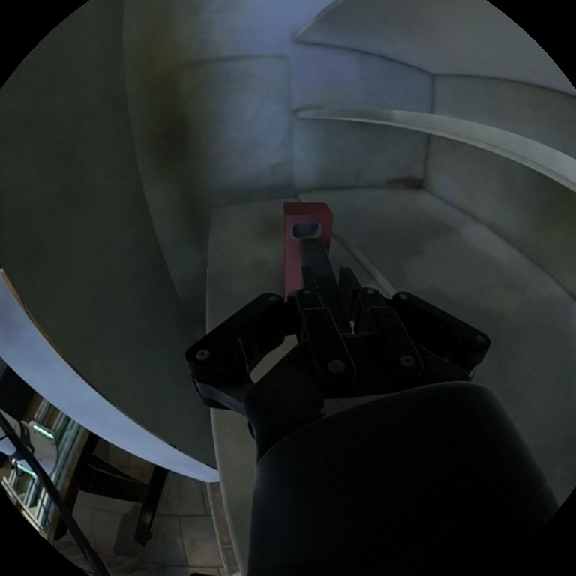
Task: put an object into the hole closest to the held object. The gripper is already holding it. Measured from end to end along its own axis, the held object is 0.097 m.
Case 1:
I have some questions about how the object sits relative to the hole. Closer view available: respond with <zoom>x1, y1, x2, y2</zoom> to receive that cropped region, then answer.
<zoom>270, 210, 390, 330</zoom>
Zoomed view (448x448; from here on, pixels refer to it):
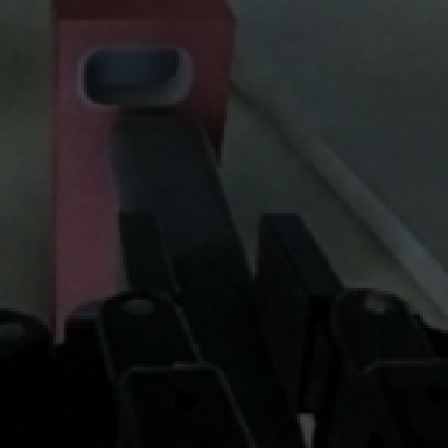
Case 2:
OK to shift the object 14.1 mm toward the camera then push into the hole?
No. Tilt the object's tail end 10 deg toward the camera, pivoting on its leading end. Then make that move, and slide it straight in.
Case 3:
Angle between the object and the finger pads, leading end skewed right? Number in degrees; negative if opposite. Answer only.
-6
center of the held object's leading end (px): (151, 132)
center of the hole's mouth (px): (135, 77)
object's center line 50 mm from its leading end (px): (195, 288)
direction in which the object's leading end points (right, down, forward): [-0.11, -0.75, 0.65]
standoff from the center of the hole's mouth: 2.6 mm
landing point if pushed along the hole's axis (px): (149, 126)
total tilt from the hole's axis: 10 deg
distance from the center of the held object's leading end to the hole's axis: 14.1 mm
